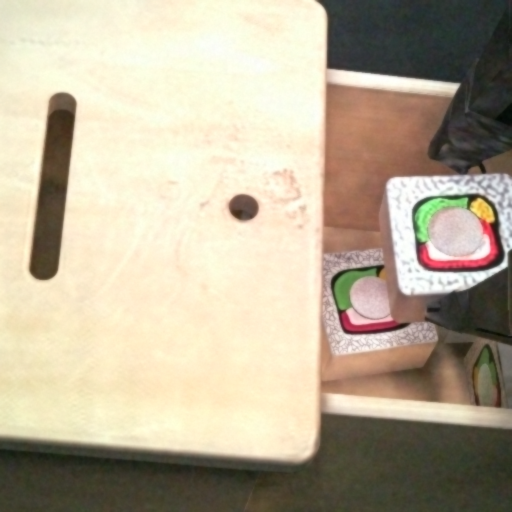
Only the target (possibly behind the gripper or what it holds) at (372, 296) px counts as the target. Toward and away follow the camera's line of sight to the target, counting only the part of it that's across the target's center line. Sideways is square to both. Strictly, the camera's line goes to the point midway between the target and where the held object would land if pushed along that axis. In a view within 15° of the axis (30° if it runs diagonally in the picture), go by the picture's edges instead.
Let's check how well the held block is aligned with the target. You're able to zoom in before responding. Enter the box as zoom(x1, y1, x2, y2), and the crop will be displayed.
zoom(202, 202, 512, 512)
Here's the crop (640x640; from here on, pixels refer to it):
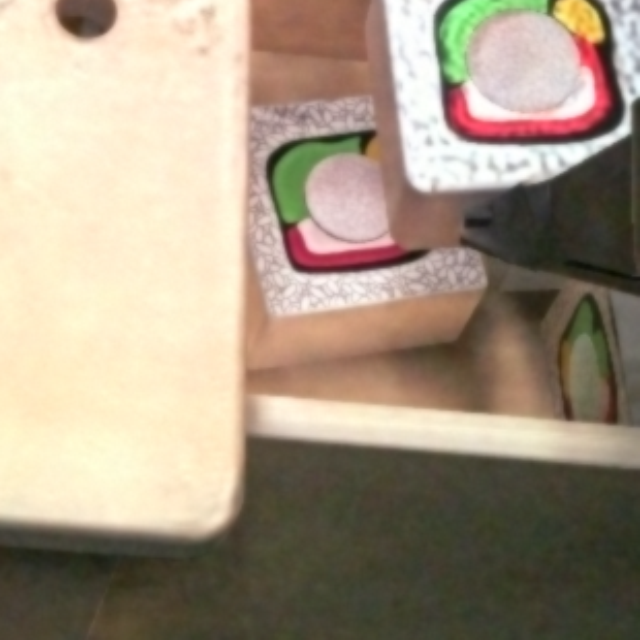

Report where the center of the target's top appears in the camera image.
[352, 196]

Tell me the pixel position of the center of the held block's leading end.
[504, 127]

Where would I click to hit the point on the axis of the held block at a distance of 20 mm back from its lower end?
[523, 67]

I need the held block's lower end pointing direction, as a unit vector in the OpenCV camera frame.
[-0.02, 0.42, 0.91]

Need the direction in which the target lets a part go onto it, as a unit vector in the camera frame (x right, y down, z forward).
[-0.14, 0.47, 0.87]

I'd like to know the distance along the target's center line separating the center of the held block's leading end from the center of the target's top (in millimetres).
48 mm

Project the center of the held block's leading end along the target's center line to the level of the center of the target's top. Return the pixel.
[427, 271]

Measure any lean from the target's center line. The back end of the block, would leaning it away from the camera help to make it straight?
Yes

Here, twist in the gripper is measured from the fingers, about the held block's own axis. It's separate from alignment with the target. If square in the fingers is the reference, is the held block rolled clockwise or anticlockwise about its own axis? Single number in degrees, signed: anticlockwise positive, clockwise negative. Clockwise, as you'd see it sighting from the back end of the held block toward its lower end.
6

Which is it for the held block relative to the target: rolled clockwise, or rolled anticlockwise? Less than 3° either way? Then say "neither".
clockwise

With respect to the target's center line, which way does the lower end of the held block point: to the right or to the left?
right

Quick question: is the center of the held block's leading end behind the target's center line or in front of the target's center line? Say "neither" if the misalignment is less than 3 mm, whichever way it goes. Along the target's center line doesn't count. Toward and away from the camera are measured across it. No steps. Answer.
in front

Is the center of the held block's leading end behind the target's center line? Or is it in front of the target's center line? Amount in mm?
in front, 6 mm
